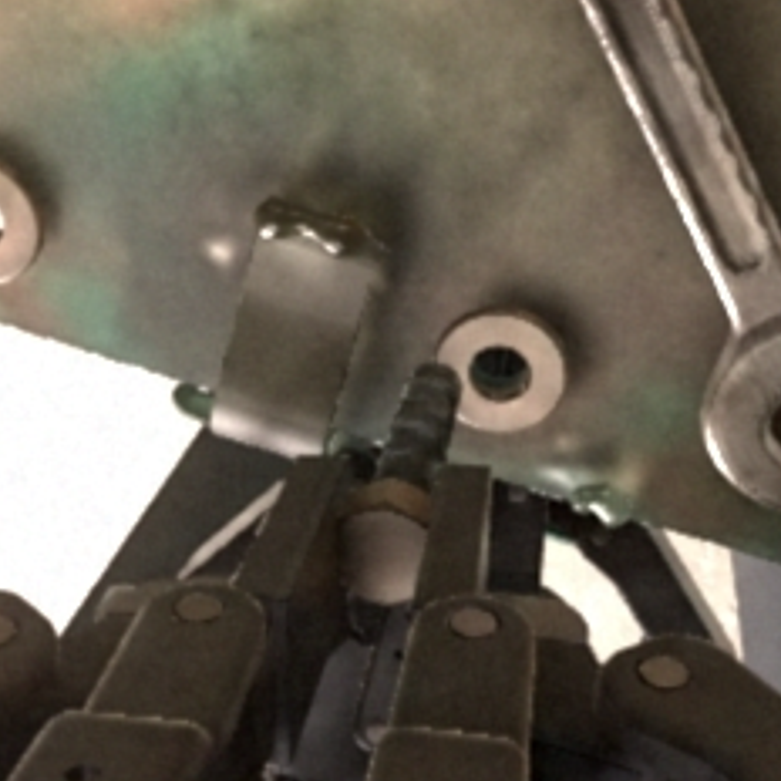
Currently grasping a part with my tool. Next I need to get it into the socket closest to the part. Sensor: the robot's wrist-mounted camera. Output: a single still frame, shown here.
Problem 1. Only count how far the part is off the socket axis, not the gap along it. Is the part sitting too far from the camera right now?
No

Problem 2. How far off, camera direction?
1.8 mm too close to the camera.

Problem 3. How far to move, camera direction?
1.8 mm away from the camera.

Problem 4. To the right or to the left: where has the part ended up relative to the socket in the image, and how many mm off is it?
To the left, 9.8 mm
